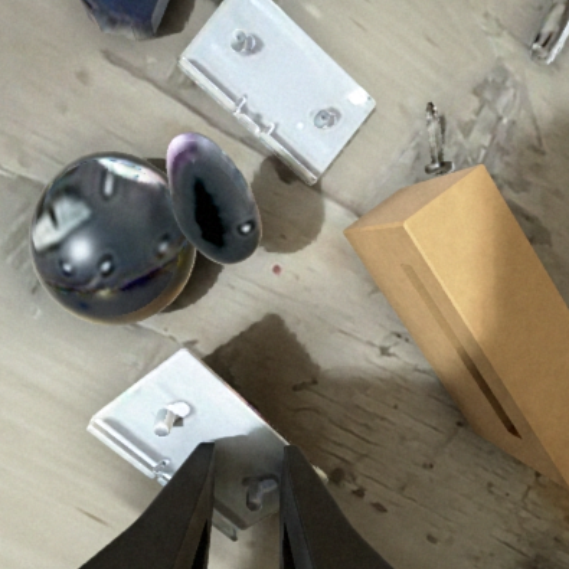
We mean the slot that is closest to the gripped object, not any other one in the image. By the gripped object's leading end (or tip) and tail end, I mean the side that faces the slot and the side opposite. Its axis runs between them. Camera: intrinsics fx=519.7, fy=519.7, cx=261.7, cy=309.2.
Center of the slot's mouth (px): (462, 353)
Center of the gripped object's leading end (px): (262, 418)
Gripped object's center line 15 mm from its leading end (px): (207, 455)
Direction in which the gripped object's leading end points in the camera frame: [0.76, -0.57, -0.31]
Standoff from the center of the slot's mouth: 42.2 mm
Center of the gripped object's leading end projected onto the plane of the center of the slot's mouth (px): (431, 292)
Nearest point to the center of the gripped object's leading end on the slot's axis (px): (305, 472)

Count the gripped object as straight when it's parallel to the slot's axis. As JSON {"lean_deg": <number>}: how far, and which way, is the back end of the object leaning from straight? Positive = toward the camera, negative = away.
{"lean_deg": -20.7}

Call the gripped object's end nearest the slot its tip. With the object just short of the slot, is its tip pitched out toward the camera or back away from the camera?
Out toward the camera

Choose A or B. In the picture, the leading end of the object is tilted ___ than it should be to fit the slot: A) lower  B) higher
A

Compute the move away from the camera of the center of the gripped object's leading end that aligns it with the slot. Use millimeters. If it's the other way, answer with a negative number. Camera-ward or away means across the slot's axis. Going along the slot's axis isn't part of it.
10.8

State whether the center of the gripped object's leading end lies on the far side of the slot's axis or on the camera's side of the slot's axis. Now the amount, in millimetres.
10.8 mm to the camera's side

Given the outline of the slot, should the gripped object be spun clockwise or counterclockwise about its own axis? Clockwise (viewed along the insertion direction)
Counterclockwise
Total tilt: 21.0°
